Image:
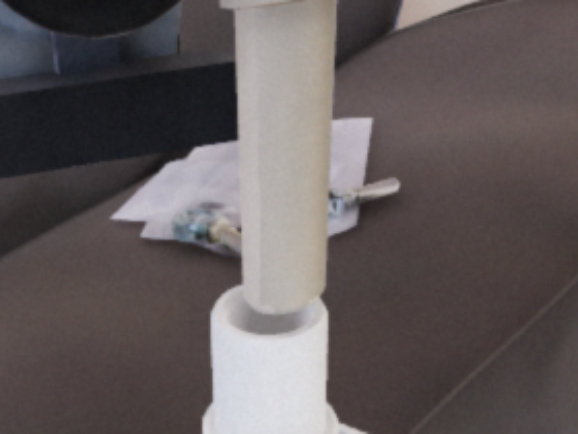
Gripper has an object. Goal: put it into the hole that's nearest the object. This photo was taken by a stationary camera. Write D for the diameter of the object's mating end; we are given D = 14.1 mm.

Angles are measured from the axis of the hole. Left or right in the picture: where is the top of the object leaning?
Left

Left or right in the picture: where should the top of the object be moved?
Right

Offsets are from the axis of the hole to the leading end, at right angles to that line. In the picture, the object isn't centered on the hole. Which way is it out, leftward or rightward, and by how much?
Rightward, 2.6 mm

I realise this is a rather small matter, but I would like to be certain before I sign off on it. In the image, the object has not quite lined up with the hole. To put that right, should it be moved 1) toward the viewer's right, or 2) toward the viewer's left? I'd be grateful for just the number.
2

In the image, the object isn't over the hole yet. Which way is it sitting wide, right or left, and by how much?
Right, 2.6 mm

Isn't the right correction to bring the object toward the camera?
No

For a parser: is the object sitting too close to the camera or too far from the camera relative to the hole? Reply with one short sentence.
It is too close to the camera.

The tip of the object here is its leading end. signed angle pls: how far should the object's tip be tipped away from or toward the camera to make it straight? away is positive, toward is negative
+7°

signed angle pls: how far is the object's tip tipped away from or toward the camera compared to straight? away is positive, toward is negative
-7°
